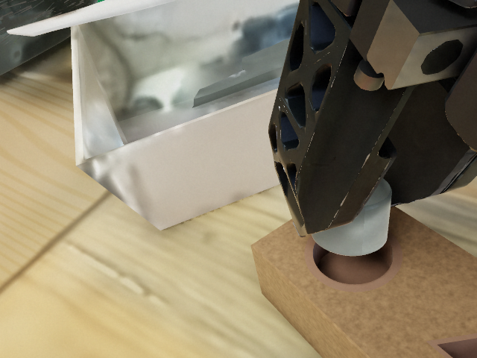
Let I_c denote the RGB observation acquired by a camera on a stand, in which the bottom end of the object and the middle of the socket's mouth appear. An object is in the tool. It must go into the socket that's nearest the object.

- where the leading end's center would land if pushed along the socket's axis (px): x=348, y=248
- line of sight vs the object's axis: 55 degrees

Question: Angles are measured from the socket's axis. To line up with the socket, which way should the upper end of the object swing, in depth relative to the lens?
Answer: Toward the lens

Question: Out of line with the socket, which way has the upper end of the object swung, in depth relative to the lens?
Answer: Away from the lens
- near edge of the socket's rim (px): x=353, y=284
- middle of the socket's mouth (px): x=352, y=252
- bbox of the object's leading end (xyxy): [311, 213, 387, 257]

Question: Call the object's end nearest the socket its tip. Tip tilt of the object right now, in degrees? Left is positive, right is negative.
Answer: +4°

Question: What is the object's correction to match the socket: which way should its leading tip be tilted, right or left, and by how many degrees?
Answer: Right, 4 degrees

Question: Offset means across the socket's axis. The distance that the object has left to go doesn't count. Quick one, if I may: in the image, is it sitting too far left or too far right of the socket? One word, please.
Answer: left

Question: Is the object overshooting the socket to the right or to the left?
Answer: left

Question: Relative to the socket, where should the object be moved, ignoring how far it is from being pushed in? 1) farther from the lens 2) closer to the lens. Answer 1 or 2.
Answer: 2

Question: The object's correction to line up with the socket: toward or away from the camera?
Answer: Toward
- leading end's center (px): x=348, y=233
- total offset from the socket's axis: 1.8 mm
